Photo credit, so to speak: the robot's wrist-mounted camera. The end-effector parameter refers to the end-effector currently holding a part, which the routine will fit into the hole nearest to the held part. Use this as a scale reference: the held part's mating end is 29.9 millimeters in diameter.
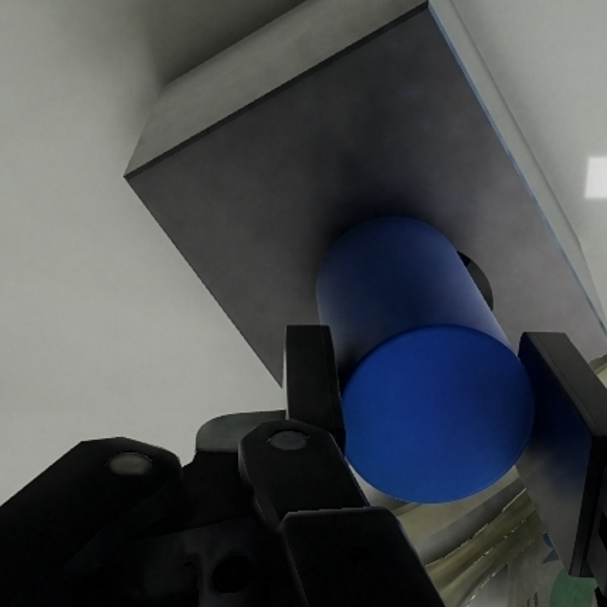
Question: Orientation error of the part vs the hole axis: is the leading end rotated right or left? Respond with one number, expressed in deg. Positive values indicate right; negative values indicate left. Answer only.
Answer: -6

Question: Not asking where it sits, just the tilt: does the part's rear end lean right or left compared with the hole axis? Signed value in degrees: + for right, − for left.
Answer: 6

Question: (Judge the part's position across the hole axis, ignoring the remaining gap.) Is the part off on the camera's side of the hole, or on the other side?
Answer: the camera's side

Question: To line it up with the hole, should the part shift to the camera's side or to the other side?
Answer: the other side

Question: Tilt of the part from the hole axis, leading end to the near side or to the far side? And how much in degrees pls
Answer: Far side, 11°

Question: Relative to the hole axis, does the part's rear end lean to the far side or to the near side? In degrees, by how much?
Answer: Near side, 11°

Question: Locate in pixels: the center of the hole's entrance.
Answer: (417, 308)

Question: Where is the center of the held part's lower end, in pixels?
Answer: (390, 288)

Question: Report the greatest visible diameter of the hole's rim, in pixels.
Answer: 150 px

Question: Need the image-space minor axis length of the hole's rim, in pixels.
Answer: 125 px

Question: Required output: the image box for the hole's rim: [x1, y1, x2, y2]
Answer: [343, 242, 493, 368]

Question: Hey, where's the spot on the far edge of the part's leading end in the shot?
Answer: (396, 356)

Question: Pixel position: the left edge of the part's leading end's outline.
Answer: (316, 295)

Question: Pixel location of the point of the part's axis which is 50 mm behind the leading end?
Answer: (425, 393)

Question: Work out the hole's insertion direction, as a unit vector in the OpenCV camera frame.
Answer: [0.06, -0.55, 0.83]

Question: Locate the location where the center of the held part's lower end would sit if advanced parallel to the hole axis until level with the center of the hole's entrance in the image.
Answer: (389, 280)

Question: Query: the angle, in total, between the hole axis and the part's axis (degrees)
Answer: 13°
